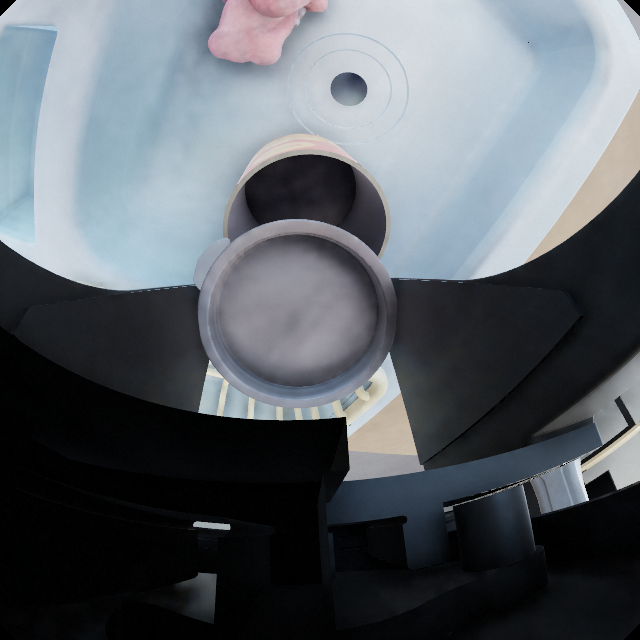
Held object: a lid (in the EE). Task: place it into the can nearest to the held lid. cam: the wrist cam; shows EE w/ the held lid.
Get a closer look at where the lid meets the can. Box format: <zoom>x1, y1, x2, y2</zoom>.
<zoom>140, 160, 530, 550</zoom>
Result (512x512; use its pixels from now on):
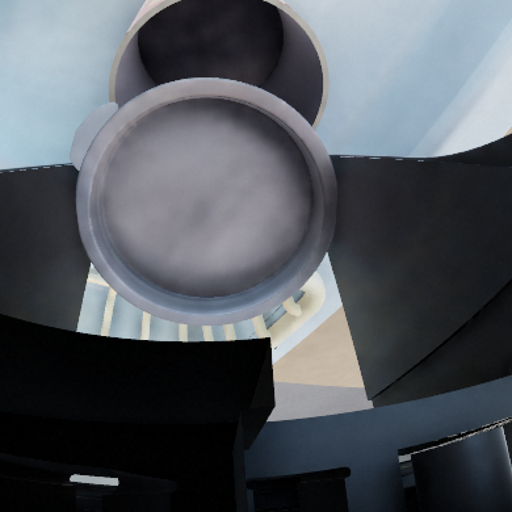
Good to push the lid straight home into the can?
No. Tilt the lid's back end 22° away from the camera, pivoting on its leading end. Shift the lid 6.5 mm right and 20.1 mm towards the camera. Then slide it straight in.
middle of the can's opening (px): (220, 96)
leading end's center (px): (206, 205)
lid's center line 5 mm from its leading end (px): (207, 211)
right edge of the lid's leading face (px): (314, 194)
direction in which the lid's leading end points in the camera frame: [-0.08, -0.34, 0.94]
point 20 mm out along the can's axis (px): (225, 133)
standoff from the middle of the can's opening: 22.1 mm
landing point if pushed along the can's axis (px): (203, 157)
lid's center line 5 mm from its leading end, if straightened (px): (207, 218)
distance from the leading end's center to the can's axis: 21.1 mm
